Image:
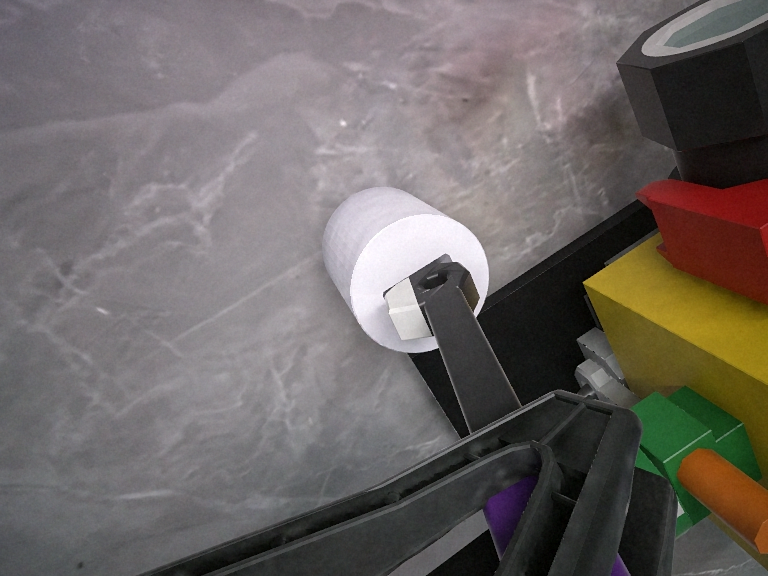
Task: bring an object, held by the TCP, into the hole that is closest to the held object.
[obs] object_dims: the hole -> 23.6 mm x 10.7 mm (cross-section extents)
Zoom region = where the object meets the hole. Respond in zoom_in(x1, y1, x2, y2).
zoom_in(270, 110, 680, 520)
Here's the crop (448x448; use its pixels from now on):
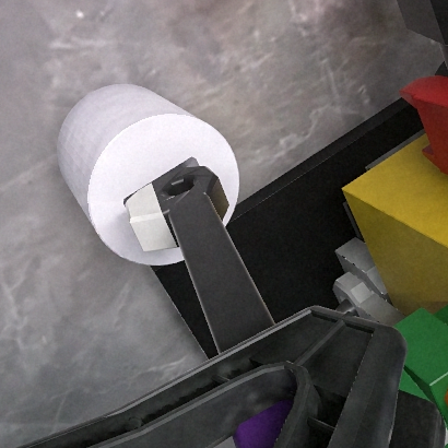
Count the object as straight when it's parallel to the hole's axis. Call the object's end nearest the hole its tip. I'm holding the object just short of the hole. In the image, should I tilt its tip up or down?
Down
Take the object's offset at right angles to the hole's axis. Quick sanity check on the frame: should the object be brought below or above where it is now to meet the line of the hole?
Below
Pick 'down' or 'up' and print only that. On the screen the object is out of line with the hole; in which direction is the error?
up
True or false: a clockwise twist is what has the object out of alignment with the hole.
True
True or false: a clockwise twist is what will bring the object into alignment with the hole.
False
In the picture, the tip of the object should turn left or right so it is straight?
left
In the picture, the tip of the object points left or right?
right
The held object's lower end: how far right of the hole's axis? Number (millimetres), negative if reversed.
-4.3
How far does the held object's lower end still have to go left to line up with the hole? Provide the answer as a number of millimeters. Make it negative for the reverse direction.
-4.3
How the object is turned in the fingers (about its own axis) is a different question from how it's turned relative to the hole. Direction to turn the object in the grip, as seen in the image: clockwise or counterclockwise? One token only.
counterclockwise
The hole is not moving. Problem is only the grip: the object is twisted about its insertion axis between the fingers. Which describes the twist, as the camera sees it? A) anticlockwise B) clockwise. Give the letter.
B
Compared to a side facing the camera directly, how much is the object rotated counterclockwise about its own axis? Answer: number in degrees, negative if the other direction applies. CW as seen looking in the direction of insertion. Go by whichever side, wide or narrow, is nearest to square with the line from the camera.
+1
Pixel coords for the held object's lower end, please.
(172, 191)
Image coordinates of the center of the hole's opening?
(166, 193)
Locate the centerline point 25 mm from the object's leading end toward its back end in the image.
(191, 237)
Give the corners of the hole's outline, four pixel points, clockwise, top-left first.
(121, 200), (194, 155), (210, 185), (139, 230)
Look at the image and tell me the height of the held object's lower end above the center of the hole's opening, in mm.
16.8
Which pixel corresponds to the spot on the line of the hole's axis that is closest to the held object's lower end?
(187, 213)
